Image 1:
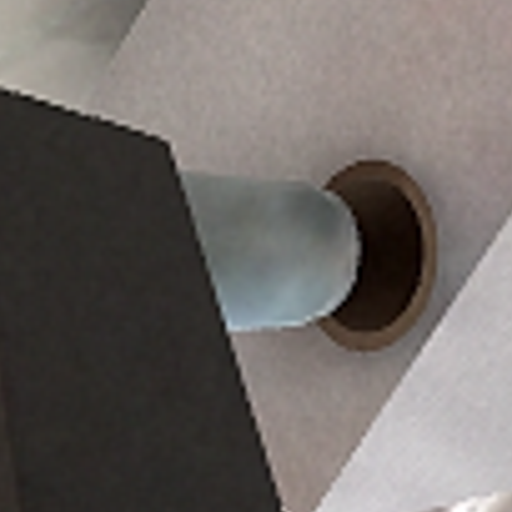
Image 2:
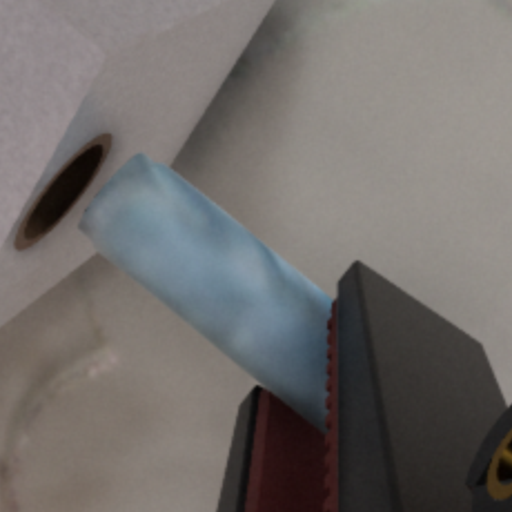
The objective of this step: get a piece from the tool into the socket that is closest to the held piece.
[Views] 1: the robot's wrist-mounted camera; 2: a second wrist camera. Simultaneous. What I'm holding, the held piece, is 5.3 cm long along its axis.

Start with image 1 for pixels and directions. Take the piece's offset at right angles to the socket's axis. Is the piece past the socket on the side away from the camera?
Yes

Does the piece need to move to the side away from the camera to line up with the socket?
No
